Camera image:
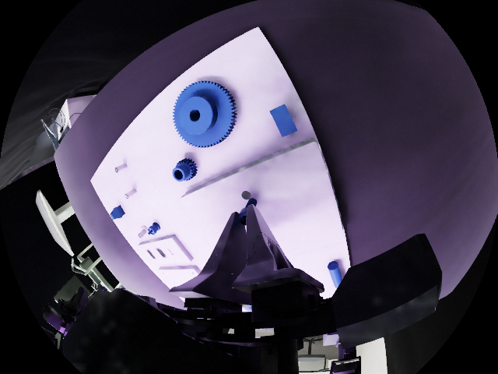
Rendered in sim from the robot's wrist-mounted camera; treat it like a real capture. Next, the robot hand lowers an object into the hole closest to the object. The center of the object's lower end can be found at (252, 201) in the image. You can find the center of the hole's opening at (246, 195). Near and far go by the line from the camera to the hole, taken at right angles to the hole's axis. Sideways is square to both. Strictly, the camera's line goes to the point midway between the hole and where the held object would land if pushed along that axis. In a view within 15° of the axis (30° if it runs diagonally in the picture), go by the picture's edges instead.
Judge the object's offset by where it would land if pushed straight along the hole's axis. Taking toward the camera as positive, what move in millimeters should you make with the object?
2.0 mm
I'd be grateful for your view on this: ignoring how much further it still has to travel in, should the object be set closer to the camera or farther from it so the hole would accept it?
closer
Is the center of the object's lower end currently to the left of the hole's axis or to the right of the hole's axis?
right
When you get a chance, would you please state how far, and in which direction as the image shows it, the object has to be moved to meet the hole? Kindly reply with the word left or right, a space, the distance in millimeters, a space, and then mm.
left 7.9 mm
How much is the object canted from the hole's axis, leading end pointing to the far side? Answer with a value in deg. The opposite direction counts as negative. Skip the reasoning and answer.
1
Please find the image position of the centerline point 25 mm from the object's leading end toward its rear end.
(246, 216)
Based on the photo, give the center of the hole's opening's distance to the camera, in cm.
15.9 cm
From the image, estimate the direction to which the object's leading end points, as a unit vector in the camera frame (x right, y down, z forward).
[0.23, -0.41, 0.89]
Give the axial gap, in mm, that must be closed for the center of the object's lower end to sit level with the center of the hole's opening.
2.0 mm
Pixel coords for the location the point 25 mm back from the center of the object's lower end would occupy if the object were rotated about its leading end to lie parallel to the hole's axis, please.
(246, 217)
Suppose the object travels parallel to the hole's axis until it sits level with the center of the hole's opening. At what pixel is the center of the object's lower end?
(253, 200)
